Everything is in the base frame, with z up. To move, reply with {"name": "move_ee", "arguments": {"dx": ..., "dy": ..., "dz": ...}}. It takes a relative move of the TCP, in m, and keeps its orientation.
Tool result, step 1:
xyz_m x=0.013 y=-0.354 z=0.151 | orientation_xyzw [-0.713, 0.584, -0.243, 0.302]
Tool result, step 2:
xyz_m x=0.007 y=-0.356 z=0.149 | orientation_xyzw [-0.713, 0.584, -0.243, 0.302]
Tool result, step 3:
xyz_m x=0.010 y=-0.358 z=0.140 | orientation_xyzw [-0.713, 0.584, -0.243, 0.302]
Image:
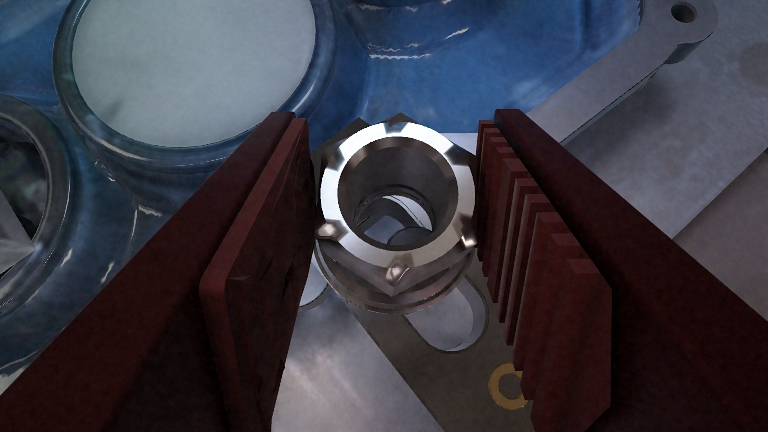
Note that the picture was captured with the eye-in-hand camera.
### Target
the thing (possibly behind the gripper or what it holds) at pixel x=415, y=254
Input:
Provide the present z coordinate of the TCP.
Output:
0.140
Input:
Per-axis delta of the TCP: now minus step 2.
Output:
x=0.003 y=-0.002 z=-0.009
